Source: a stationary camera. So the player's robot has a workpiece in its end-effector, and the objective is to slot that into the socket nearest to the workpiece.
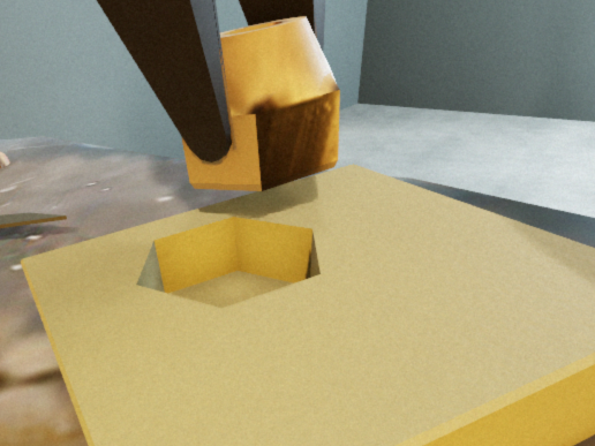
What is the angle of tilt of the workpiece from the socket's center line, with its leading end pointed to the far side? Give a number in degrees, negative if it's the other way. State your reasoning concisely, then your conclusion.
Leading end at [263, 167]
10 mm back along its center line: [257, 97]
If it were straight, that would be at [260, 97]
The difference has a component of 0.4 px to the far side
At about 1.27 px/mm, that's 0.4 / 1.27 = 0.3 mm
Its upper end leans asin(0.3 / 10) = 2° that way, so its leading end points to the near side
=> -2
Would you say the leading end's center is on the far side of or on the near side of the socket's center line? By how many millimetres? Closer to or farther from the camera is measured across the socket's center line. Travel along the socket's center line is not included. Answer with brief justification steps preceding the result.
Leading end at [263, 167], socket at [228, 255]
Gap along the axis ≈ 8.6 mm
Pushed straight in, it lands at [264, 218]
Its miss has a component of 33.5 px to the far side
Scale that way ≈ 2.3 px/mm
Offset = 33.5 / 2.3 = 14.6 mm
=> far side, 14.6 mm
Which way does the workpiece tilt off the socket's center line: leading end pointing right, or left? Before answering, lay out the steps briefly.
Leading end at [263, 167]
10 mm back along its center line: [257, 97]
If it were straight, that would be at [260, 97]
The difference has a component of 3.3 px left
At about 6.31 px/mm, that's 3.3 / 6.31 = 0.5 mm
Its upper end leans asin(0.5 / 10) = 3° that way, so its leading end points right
=> right
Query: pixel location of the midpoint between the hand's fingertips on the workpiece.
[272, 133]
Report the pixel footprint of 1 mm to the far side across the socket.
2.6
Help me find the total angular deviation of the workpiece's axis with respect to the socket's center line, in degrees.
3°
